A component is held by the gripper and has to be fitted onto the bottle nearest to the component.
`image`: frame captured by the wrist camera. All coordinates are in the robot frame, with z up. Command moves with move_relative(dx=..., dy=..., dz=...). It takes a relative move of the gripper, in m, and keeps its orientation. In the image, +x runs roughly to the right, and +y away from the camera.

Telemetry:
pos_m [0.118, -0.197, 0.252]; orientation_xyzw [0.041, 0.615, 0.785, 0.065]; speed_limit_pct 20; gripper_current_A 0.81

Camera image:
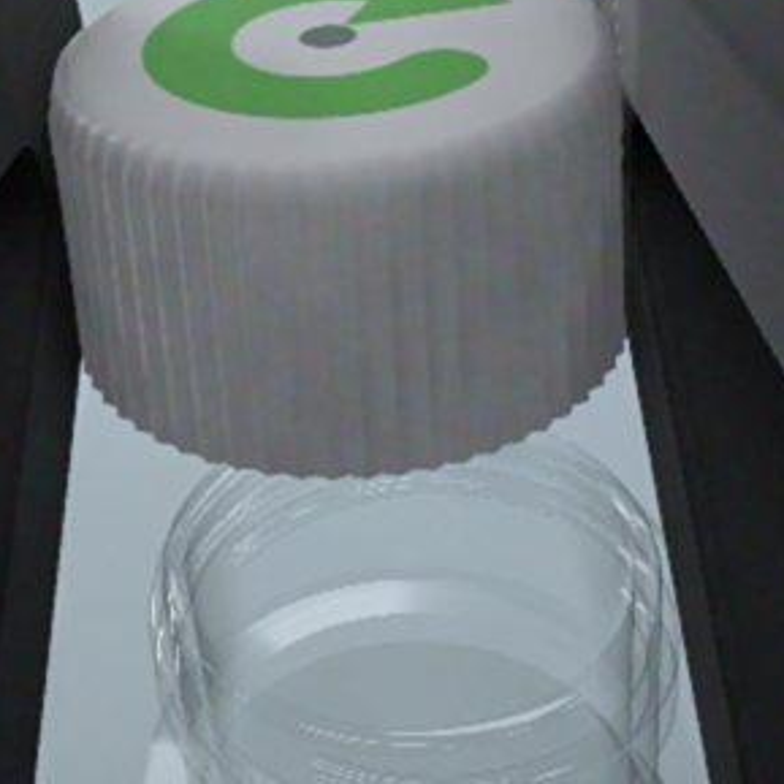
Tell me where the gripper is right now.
[0.118, -0.197, 0.252]
